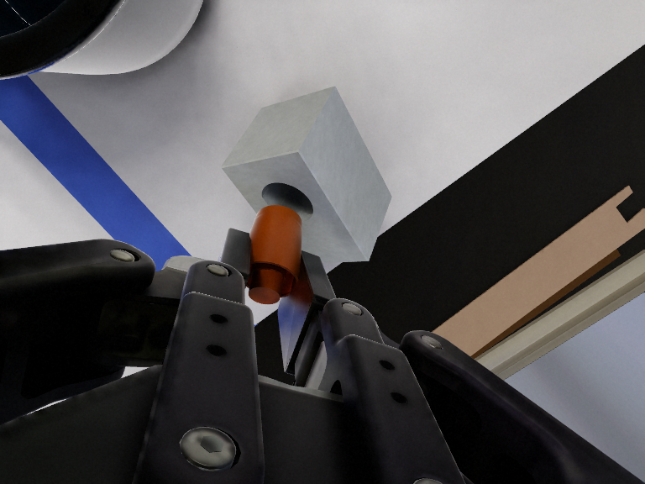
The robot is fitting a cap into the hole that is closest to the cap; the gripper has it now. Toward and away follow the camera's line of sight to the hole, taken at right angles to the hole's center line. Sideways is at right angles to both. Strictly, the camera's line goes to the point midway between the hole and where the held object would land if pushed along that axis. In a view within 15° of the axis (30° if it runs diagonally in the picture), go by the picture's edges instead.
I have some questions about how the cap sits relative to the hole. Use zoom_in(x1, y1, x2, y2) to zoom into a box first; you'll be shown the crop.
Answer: zoom_in(140, 130, 360, 350)
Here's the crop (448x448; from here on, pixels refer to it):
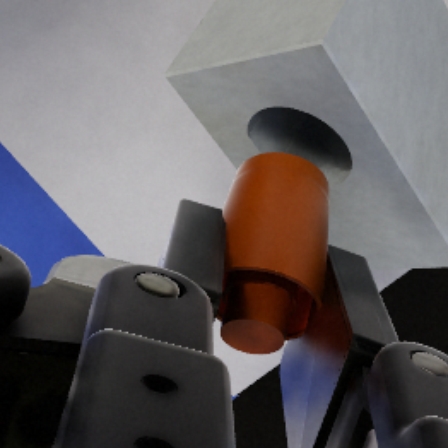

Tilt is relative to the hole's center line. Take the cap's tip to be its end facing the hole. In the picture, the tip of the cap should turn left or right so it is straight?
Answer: right

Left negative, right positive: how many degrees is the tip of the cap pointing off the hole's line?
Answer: -13°

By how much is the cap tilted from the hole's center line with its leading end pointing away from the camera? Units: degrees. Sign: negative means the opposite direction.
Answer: 7

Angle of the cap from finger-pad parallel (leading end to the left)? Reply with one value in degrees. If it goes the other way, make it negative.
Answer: 1

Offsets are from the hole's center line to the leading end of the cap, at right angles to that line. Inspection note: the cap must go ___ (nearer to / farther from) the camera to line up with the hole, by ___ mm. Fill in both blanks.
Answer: Farther from, 3.0 mm

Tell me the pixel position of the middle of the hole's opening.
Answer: [299, 148]

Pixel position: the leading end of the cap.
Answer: [282, 184]

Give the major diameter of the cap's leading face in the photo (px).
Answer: 97

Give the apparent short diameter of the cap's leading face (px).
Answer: 62

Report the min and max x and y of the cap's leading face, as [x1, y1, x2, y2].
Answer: [234, 151, 330, 215]

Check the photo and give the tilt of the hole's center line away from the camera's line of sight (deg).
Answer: 53

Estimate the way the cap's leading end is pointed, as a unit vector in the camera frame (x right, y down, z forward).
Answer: [0.09, -0.77, 0.63]

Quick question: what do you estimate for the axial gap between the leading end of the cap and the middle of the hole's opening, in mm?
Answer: 10.0

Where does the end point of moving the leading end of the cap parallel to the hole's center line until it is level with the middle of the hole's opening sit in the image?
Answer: [306, 139]
